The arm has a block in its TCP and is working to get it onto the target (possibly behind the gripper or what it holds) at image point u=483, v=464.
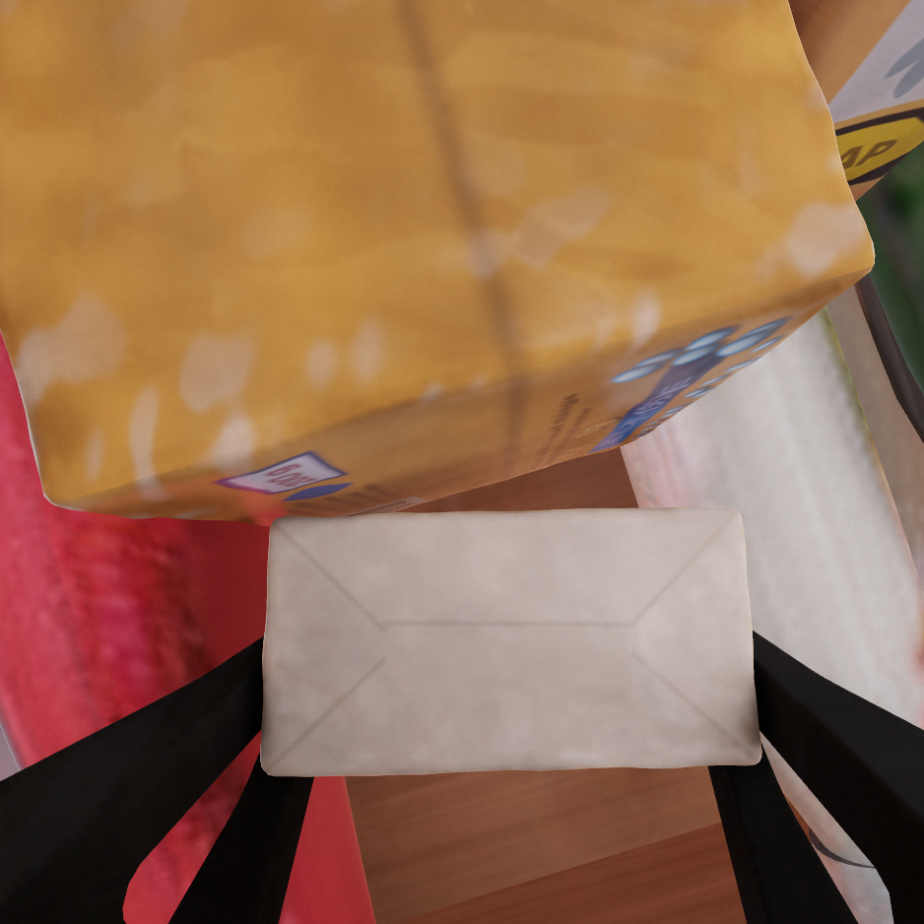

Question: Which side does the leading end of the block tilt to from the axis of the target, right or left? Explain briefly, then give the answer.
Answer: Leading end at (505, 528)
30 mm back along its center line: (509, 678)
If it were straight, that would be at (548, 669)
The difference has a component of 39.2 px left
At about 4.97 px/mm, that's 39.2 / 4.97 = 7.9 mm
Its back end leans asin(7.9 / 30) = 15° that way, so its leading end points right
Answer: Right
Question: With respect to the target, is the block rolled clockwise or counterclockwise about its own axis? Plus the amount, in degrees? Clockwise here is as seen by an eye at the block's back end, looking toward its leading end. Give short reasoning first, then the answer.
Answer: Across its leading end, its midline runs from (337, 532) to (675, 524)
Matched to the target, that would run from (336, 531) to (674, 524)
So it's rolled about 1° counterclockwise
Answer: 1° counterclockwise
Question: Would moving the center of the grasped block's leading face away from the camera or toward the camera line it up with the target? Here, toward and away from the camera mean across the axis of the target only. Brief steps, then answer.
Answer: Leading end at (505, 528), target at (483, 464)
Gap along the axis ≈ 11.9 mm
Pushed straight on, it lands at (489, 473)
Its miss has a component of 9.7 px away from the camera
Scale that way ≈ 0.64 px/mm
Offset = 9.7 / 0.64 = 15.2 mm
Answer: Toward
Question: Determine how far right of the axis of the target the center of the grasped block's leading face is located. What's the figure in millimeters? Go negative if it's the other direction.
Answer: 0.6
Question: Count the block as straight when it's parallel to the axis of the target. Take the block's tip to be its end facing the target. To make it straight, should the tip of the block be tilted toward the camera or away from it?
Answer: The tip should be tilted 5° toward the camera.
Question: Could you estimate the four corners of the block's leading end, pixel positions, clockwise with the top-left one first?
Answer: (266, 510), (743, 498), (638, 538), (376, 544)
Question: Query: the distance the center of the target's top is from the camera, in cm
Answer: 10.7 cm
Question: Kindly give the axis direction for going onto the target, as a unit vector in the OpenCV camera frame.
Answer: [-0.29, -0.96, 0.06]
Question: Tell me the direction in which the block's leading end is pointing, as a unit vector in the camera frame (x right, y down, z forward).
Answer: [-0.02, -0.99, 0.15]
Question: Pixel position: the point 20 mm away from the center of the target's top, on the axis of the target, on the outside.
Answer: (515, 570)
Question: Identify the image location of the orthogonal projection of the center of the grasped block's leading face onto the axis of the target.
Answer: (502, 527)
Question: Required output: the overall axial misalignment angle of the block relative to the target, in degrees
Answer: 16
